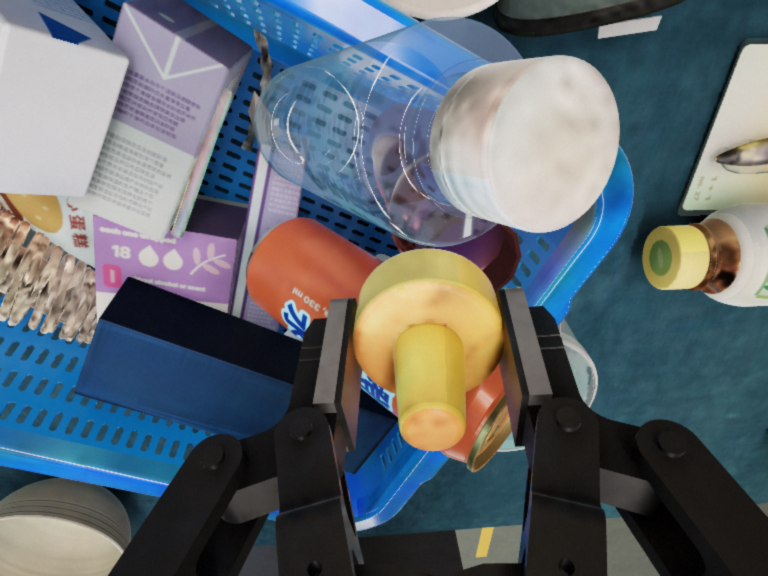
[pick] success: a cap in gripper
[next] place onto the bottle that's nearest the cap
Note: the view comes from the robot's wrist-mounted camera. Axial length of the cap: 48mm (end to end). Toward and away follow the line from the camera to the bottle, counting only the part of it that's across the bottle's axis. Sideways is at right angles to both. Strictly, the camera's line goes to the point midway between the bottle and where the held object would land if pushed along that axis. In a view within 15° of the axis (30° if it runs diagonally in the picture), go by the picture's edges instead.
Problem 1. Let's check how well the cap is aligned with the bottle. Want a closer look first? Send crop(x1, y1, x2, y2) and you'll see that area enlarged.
crop(160, 130, 550, 520)
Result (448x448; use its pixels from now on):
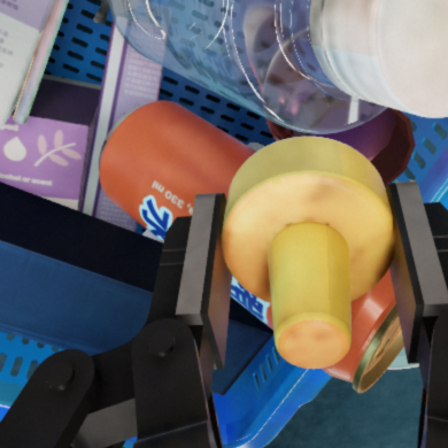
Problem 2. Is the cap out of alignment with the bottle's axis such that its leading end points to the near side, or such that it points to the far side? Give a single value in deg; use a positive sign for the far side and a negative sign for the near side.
3
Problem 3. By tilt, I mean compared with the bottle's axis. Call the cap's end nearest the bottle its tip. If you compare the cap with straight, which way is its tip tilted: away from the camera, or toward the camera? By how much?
Away from the camera, 3 degrees
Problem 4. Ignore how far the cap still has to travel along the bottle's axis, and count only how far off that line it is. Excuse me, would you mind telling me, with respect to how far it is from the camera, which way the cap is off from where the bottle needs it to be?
Too near the camera
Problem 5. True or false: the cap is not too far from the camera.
True
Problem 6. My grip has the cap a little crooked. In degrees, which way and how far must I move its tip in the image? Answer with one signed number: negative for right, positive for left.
6°
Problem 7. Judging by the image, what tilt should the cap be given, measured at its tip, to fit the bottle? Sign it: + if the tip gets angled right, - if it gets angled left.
-6°
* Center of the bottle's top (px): (358, 150)
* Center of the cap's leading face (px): (306, 203)
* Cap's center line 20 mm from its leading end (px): (308, 252)
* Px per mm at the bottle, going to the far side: 2.8
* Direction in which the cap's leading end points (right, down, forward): [0.04, -0.53, 0.84]
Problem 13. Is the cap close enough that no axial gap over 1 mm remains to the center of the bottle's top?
No
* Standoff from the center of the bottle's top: 27 mm
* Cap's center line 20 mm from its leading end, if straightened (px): (318, 252)
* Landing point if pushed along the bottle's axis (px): (292, 151)
